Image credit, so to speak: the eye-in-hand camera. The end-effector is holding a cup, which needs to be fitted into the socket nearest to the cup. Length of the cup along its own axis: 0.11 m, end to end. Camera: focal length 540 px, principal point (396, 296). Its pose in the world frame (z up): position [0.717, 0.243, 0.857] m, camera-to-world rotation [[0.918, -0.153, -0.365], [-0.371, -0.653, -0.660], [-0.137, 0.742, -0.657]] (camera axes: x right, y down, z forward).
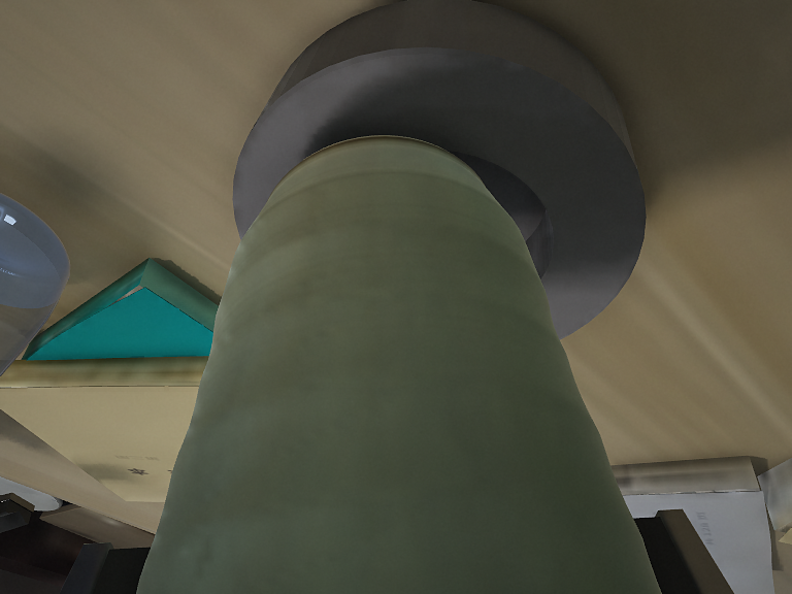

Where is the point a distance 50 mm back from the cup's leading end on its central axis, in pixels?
(385, 378)

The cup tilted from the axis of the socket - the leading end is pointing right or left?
left

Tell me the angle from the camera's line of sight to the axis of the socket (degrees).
43 degrees

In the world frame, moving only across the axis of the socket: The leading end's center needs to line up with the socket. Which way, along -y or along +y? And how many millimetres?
-y, 20.4 mm

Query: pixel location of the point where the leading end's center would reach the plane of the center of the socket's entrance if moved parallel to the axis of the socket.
(383, 204)

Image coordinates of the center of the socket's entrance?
(429, 249)

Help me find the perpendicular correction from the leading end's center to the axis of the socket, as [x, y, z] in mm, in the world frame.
[7.0, -20.4, 0.0]

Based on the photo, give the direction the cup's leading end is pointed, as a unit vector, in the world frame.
[-0.18, 0.06, -0.98]

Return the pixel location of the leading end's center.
(377, 228)

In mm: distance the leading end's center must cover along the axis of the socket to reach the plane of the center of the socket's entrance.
10.5 mm

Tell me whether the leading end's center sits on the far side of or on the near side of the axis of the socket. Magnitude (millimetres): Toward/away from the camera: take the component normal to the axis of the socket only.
near side, 14.4 mm

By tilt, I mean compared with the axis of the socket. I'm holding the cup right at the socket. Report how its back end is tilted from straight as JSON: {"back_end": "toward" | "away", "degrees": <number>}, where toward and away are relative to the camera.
{"back_end": "toward", "degrees": 2}

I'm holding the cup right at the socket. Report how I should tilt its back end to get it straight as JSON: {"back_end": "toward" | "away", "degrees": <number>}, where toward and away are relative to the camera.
{"back_end": "away", "degrees": 2}

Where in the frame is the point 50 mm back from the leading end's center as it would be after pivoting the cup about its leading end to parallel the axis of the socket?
(341, 378)
